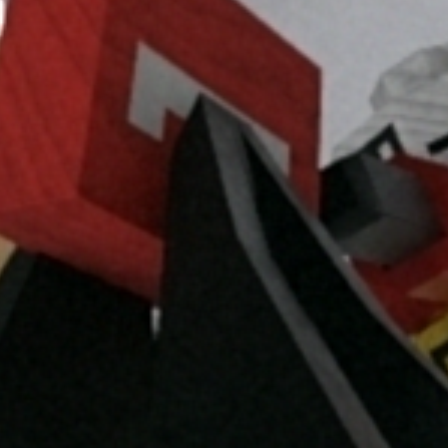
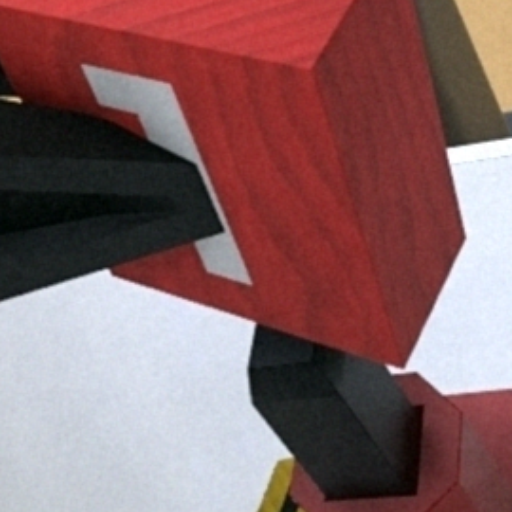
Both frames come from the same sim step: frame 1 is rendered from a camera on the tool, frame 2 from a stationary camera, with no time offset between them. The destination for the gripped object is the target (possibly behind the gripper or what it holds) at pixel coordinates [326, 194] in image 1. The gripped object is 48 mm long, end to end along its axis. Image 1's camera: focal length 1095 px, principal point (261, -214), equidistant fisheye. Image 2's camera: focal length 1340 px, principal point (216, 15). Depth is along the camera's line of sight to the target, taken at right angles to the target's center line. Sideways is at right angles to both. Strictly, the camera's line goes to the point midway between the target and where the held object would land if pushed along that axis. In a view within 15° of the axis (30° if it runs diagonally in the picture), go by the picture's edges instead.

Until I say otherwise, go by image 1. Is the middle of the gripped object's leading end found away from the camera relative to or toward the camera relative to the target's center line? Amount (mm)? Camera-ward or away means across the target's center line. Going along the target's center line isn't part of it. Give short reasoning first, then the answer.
Image 1: leading end at (265, 197), target at (326, 194)
Image 2: leading end at (283, 257), target at (284, 335)
Let g be the gap along the axis, d the offset away from image 1's camera, and s the offset downward in image 1
s ≈ 3.3 mm
In image 1 it looks 8.3 mm out along the axis: 0.5 g + 0.86 d - 0.02 s = 8.3
In image 2 it looks 7.4 mm out along the axis: 0.68 g + 0.1 d + 0.73 s = 7.4
Solving: g = 6.5 mm, d = 6.0 mm
Answer: Away, 6.0 mm

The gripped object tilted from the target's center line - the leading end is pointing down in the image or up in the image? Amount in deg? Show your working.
Leading end at (265, 197)
30 mm back along its center line: (136, 117)
If it were straight, that would be at (143, 157)
The difference has a component of 35.0 px up in the image
At about 7.62 px/mm, that's 35.0 / 7.62 = 4.6 mm
Its tail end leans asin(4.6 / 30) = 9° that way, so its leading end points down in the image
Answer: Down, 9 degrees

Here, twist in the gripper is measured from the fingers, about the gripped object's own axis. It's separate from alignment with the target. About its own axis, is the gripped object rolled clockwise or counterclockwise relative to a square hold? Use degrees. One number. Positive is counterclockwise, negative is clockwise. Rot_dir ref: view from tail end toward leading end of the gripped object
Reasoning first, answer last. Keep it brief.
Across its leading end, its midline runs from (258, 324) to (272, 82)
Square in the fingers, that would run from (290, 315) to (244, 93)
So it's rolled about 15° clockwise
Answer: -15

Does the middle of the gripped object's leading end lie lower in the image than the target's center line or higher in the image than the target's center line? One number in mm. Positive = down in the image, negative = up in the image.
3.3

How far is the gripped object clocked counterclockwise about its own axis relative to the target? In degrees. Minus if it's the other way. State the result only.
-14

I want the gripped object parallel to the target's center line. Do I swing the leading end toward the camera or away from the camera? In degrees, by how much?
Away, 7 degrees

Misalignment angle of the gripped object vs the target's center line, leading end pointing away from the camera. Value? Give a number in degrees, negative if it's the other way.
-7
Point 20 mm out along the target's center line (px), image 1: (256, 170)
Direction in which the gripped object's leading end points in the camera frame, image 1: [0.56, 0.60, 0.57]
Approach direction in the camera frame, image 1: [0.52, 0.46, 0.72]
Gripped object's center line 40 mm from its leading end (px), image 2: (195, 22)
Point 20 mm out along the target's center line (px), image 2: (211, 235)
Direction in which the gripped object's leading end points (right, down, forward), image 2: [0.26, 0.72, 0.65]
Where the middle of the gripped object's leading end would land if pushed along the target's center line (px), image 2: (305, 288)
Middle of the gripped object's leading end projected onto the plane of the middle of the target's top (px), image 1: (287, 204)
